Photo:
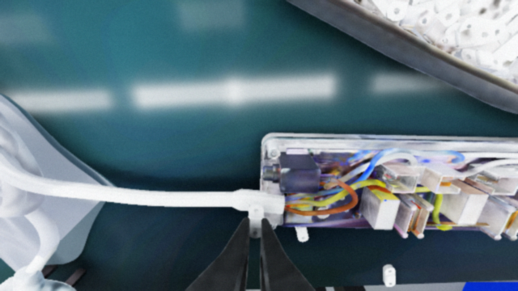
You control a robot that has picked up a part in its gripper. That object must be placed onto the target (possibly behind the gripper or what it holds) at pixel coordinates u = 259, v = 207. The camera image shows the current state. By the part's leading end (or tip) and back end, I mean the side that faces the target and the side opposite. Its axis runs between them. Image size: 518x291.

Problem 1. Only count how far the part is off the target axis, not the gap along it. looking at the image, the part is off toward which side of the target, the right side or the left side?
the left side

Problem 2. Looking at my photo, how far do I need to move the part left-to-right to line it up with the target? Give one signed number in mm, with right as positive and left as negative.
+2 mm

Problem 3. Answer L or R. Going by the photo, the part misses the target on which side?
L

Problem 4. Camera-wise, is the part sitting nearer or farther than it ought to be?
farther

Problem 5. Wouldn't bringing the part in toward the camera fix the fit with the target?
Yes
